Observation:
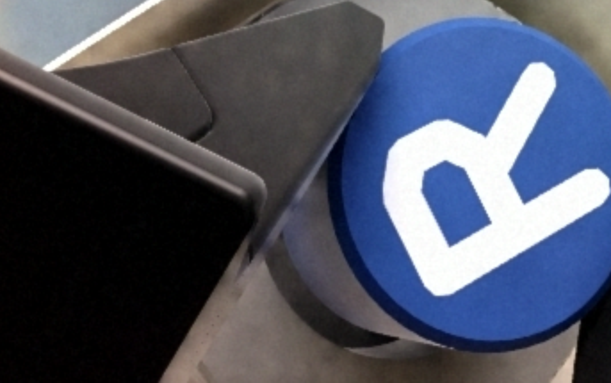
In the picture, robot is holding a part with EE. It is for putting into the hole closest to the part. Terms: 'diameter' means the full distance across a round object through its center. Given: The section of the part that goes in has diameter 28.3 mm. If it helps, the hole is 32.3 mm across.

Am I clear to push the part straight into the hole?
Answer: No. Swing the part's tail end 4° further from the camera, pivoting on its leading end. Then push it straight in.

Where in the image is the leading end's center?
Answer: (407, 199)

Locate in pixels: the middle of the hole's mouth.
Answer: (402, 204)

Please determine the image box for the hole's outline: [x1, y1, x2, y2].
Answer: [256, 59, 534, 358]

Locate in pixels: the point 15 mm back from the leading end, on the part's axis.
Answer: (445, 189)

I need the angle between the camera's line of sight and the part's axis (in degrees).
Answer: 14

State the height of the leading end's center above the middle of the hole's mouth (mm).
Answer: 3

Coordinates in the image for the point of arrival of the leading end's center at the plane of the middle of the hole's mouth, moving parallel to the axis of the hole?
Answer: (400, 200)
